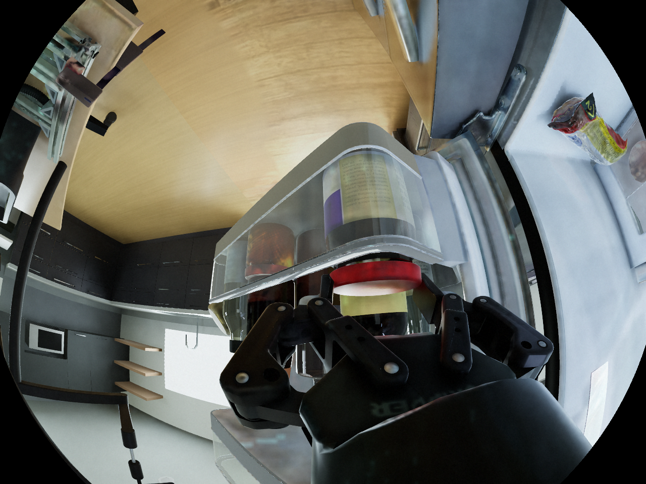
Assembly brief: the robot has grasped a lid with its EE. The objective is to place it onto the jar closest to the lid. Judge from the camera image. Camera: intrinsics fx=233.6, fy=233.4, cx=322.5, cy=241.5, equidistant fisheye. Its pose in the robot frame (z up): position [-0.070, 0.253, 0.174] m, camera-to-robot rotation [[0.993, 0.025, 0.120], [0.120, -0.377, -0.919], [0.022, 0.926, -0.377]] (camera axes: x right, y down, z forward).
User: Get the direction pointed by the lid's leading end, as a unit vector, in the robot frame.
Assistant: [0.01, 0.01, -1.00]
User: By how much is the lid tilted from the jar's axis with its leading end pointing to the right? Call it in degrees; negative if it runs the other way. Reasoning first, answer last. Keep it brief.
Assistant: Leading end at [374, 273]
10 mm back along its center line: [375, 288]
If it were straight, that would be at [376, 288]
The difference has a component of 0.2 px to the left
At about 1.45 px/mm, that's 0.2 / 1.45 = 0.1 mm
Its back end leans asin(0.1 / 10) = 1° that way, so its leading end points to the right
So: +1
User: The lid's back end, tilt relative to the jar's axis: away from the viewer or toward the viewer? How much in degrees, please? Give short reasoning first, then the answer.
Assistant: If it were straight, the lid would be seen about 76° from end-on
It's seen about 77° from end-on
Its back end leans 77 - 76 = 1° away from the viewer, so its leading end points toward the viewer
So: Away, 1°
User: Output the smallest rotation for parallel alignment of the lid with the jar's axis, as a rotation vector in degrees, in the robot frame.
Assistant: [-1, 1, 0]
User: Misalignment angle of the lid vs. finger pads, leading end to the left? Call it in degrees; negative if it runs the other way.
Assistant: 0
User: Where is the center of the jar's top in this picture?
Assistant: [374, 270]
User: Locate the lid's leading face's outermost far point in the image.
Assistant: [375, 282]
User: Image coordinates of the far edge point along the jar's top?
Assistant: [375, 279]
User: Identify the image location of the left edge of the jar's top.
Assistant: [334, 274]
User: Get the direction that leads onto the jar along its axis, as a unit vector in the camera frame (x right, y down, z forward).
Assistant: [-0.02, -0.93, 0.38]
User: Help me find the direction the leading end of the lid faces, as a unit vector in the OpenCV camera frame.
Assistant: [-0.01, -0.93, 0.37]
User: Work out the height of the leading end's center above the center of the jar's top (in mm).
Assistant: 3.1 mm
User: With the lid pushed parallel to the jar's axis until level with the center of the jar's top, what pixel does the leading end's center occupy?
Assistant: [374, 269]
